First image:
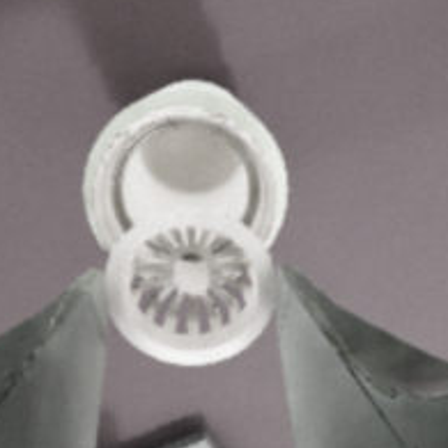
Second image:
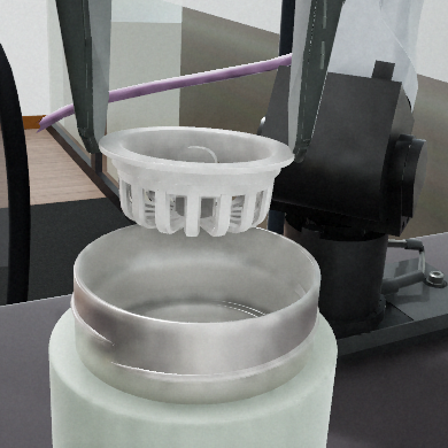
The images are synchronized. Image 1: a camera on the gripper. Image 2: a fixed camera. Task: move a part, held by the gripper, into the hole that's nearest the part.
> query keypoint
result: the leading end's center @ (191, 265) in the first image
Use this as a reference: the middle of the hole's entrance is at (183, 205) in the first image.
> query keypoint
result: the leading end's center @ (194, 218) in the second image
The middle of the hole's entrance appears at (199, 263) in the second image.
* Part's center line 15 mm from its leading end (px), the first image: (190, 287)
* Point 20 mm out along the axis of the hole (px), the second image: (203, 171)
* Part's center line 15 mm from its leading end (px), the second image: (198, 153)
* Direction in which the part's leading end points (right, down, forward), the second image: [-0.08, 0.96, 0.27]
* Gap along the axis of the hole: 3.5 mm
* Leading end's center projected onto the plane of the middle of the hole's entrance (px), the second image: (194, 232)
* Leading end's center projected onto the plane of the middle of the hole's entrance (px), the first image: (192, 261)
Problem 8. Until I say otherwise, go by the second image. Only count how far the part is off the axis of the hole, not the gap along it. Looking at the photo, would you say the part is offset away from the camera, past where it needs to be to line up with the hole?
Yes
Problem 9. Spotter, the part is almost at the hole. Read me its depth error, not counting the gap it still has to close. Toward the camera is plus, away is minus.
-15.9 mm
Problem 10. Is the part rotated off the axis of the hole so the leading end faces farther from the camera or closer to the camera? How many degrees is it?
Closer, 4°
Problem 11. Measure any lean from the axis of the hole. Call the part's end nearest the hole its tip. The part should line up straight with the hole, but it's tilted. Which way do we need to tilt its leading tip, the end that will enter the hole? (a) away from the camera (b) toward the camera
a
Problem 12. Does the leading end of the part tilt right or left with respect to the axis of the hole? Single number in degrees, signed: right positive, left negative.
-1
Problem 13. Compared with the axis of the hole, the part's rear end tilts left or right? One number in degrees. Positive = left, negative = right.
-1
